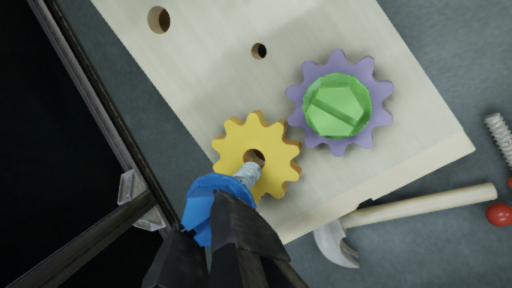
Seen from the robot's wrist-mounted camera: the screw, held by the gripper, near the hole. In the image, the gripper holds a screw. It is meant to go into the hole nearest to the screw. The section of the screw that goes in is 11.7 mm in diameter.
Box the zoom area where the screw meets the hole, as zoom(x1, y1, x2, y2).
zoom(210, 110, 310, 210)
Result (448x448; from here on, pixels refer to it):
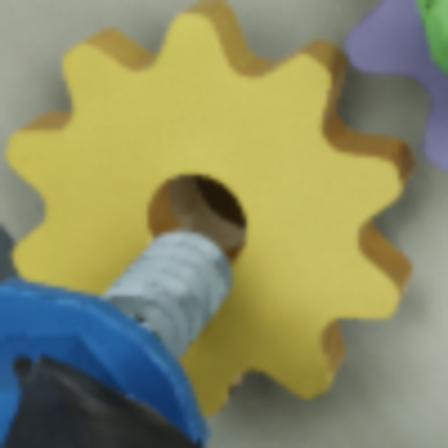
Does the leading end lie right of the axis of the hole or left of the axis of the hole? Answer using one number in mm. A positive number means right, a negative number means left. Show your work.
Leading end at [195, 269], hole at [196, 223]
Gap along the axis ≈ 2.7 mm
Pushed straight in, it lands at [201, 261]
Its miss has a component of 5.5 px right
Scale that way ≈ 7.49 px/mm
Offset = 5.5 / 7.49 = 0.7 mm
Answer: 0.7
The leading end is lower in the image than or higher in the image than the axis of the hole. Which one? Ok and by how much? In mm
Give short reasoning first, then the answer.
Leading end at [195, 269], hole at [196, 223]
Gap along the axis ≈ 2.7 mm
Pushed straight in, it lands at [201, 261]
Its miss has a component of 36.6 px down in the image
Scale that way ≈ 7.27 px/mm
Offset = 36.6 / 7.27 = 5.0 mm
Answer: lower, 5.0 mm
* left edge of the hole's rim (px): [146, 218]
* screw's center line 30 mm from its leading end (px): [107, 374]
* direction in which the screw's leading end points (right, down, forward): [0.31, -0.31, 0.90]
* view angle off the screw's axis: 30°
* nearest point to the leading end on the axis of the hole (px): [189, 231]
